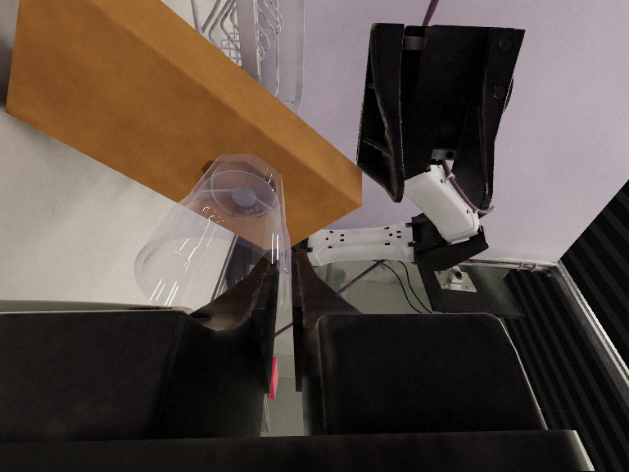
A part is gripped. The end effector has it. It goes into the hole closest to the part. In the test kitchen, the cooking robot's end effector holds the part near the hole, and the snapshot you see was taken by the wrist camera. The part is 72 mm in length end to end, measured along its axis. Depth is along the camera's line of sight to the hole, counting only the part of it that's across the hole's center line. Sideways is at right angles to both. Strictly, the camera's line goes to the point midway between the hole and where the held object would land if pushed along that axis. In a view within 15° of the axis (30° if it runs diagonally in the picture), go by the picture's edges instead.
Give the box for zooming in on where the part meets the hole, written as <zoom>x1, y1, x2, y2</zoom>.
<zoom>140, 80, 420, 360</zoom>
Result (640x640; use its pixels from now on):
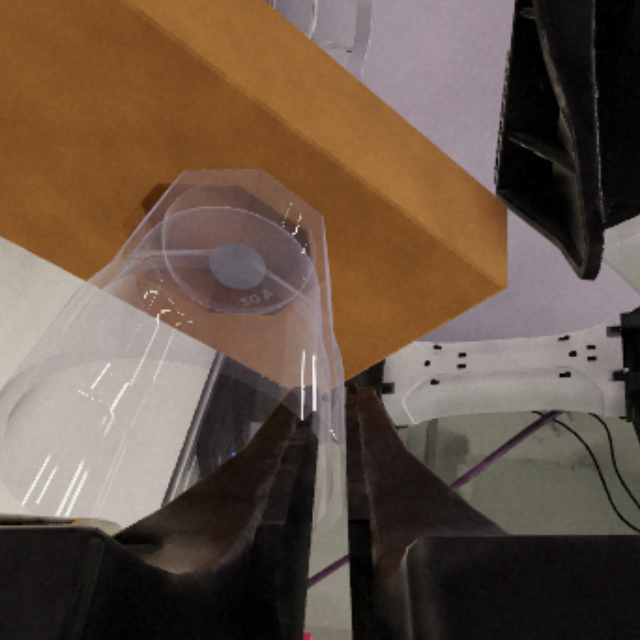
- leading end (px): [239, 247]
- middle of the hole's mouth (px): [221, 255]
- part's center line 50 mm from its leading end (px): [198, 389]
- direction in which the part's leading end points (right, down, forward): [0.01, -0.68, 0.73]
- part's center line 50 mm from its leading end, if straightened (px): [190, 418]
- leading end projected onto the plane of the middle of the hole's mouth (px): [245, 227]
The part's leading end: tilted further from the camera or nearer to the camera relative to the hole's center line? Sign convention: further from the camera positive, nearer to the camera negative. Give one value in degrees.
12
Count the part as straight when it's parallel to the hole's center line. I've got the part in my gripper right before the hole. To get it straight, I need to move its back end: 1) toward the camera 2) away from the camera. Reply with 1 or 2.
2
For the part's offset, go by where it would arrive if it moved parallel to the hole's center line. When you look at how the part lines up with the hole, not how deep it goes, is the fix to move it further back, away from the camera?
Yes
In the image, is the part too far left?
No
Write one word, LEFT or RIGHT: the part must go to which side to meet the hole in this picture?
LEFT
